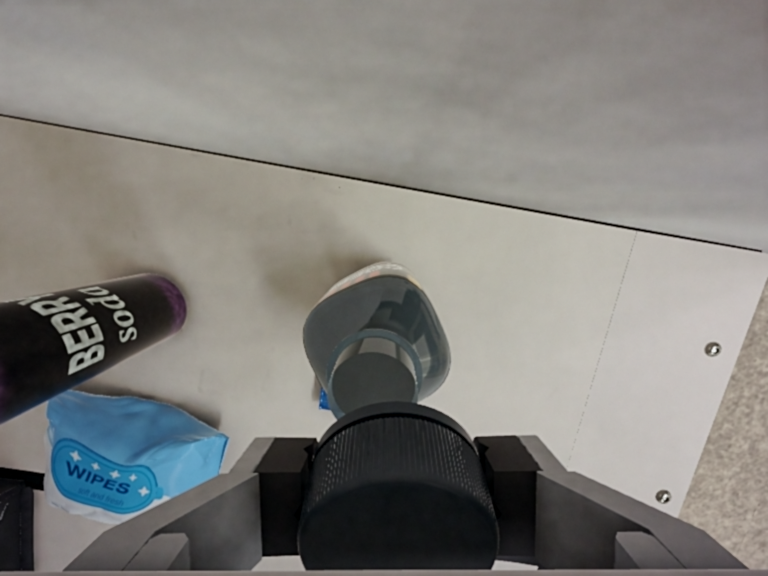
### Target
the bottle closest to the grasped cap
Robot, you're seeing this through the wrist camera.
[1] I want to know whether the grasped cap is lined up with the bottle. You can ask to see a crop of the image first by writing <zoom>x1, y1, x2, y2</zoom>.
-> <zoom>210, 256, 530, 576</zoom>
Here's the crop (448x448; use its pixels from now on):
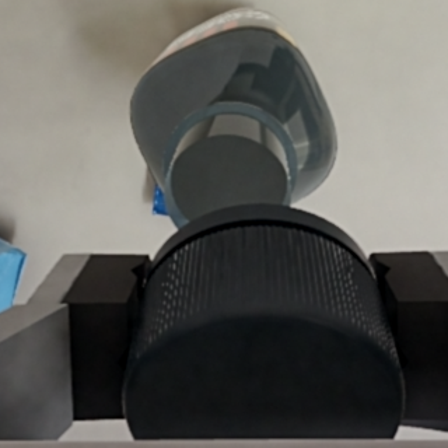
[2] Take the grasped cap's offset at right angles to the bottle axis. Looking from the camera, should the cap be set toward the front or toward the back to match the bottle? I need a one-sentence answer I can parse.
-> It should be set toward the back.
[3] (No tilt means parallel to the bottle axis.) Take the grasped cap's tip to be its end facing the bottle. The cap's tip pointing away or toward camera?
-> toward
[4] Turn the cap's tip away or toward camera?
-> away
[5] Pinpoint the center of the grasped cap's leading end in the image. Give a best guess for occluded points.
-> [259, 298]
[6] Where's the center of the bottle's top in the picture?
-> [227, 195]
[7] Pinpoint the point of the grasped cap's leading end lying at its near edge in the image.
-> [266, 203]
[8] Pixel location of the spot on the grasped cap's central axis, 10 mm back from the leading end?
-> [261, 354]
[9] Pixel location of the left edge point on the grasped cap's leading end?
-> [143, 295]
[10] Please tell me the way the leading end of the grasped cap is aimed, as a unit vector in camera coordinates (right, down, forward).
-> [0.00, -0.35, 0.94]
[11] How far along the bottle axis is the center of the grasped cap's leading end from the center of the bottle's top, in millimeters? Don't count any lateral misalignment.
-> 42.7 mm
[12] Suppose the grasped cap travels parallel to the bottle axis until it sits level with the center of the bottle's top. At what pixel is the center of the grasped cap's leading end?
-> [257, 183]
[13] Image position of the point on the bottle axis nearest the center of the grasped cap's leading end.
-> [215, 315]
